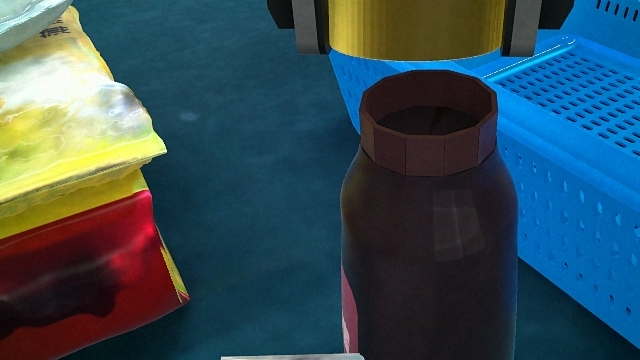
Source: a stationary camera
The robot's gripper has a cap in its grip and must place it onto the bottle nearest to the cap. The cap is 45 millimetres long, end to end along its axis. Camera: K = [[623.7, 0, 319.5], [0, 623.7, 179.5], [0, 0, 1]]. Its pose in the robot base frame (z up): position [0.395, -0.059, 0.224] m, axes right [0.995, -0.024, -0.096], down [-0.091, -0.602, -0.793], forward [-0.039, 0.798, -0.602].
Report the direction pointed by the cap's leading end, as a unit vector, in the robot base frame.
[-0.07, -0.23, -0.97]
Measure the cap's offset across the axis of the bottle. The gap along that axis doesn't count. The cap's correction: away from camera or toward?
Toward the camera.
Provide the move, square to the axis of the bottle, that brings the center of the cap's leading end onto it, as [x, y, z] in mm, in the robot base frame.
[3.0, -2.6, 0.0]
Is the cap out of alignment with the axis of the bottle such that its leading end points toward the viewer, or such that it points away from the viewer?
toward
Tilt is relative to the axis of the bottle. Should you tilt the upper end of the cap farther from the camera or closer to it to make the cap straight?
closer
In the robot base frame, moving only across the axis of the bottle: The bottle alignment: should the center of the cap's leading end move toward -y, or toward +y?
-y
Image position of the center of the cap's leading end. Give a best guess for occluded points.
(414, 42)
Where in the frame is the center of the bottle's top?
(428, 101)
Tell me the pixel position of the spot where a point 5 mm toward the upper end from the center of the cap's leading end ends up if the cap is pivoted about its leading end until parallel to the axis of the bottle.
(414, 22)
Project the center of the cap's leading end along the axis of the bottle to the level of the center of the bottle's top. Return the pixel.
(414, 97)
